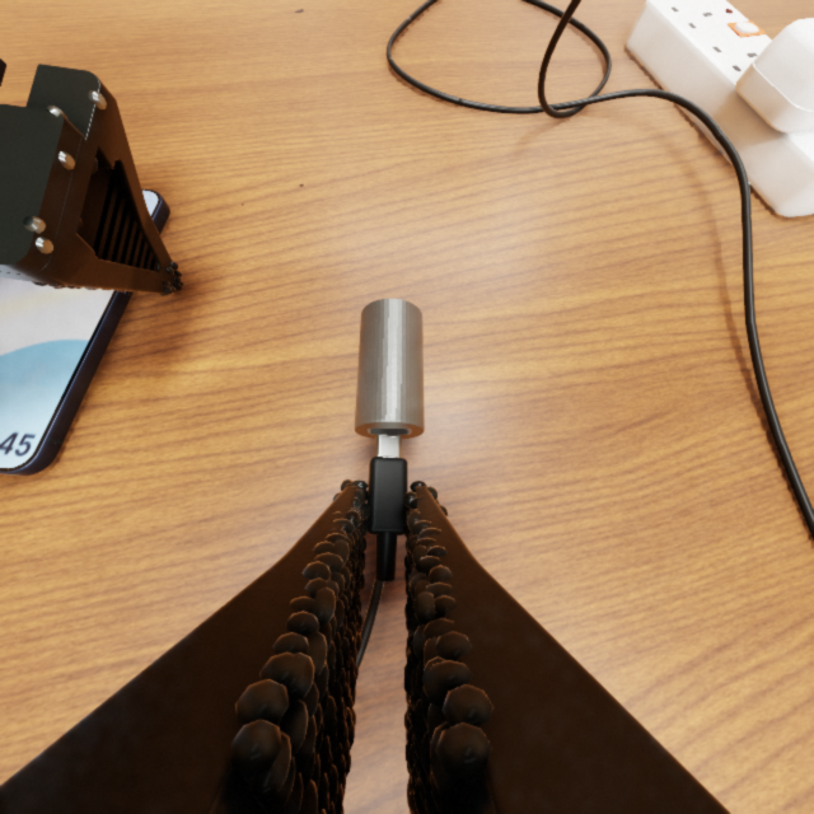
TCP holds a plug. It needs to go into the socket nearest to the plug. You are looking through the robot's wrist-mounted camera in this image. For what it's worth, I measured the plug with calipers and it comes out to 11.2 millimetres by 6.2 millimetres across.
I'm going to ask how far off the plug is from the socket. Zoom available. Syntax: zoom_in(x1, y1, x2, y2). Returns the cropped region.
zoom_in(300, 350, 510, 560)
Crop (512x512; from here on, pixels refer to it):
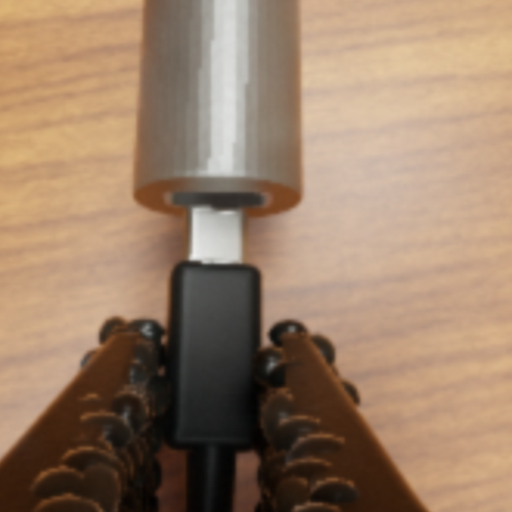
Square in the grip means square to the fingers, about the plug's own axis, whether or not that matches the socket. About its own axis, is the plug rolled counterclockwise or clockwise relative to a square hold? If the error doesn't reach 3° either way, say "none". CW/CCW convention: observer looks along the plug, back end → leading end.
clockwise
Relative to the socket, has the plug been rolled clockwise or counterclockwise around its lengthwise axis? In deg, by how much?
clockwise, 12°
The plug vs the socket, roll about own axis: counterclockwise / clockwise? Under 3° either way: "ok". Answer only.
clockwise
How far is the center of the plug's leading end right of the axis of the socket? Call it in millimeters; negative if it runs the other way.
-0.1
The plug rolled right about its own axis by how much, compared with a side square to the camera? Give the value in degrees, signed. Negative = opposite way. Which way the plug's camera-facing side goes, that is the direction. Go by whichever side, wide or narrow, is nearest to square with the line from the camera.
10
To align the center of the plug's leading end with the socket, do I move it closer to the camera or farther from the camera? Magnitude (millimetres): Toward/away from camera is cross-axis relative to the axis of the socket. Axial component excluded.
closer, 1.9 mm
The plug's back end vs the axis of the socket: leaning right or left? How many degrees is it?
0°
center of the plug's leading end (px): (216, 207)
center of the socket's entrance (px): (217, 199)
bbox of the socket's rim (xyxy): [167, 191, 266, 207]
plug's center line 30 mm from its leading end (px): (210, 462)
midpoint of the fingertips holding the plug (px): (212, 381)
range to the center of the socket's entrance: 10.0 cm
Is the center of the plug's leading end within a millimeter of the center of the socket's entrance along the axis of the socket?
yes
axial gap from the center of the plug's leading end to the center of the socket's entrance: 0.6 mm
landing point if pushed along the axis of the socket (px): (216, 203)
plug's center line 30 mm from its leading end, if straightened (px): (211, 462)
